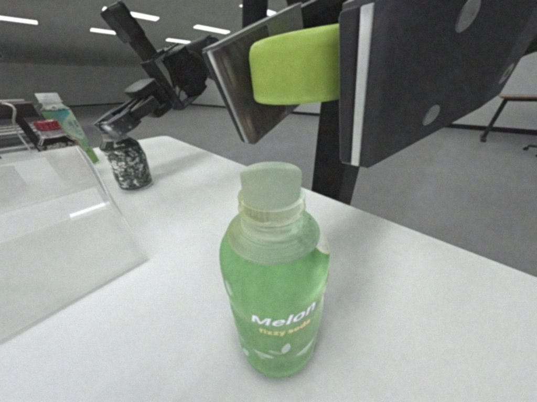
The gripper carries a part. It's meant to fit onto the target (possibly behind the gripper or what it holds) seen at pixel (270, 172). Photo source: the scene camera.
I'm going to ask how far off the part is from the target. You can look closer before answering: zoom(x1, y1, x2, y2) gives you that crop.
zoom(190, 30, 470, 310)
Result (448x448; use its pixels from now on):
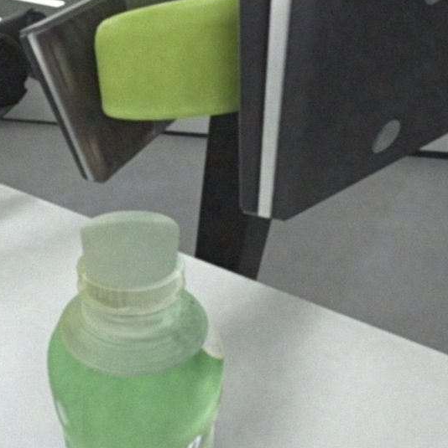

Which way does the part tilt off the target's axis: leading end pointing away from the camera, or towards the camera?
Away

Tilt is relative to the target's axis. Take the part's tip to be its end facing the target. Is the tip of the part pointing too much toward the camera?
No

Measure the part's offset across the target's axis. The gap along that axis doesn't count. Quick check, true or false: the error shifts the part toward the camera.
True

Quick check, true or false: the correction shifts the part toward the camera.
False

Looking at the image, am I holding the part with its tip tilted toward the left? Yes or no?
No

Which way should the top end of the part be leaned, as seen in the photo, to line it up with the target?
Right
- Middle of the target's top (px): (129, 227)
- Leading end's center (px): (191, 98)
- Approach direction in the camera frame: [0.03, 0.84, 0.54]
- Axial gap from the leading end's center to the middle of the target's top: 2.9 cm
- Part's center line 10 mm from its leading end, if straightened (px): (198, 22)
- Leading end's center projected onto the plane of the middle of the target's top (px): (179, 248)
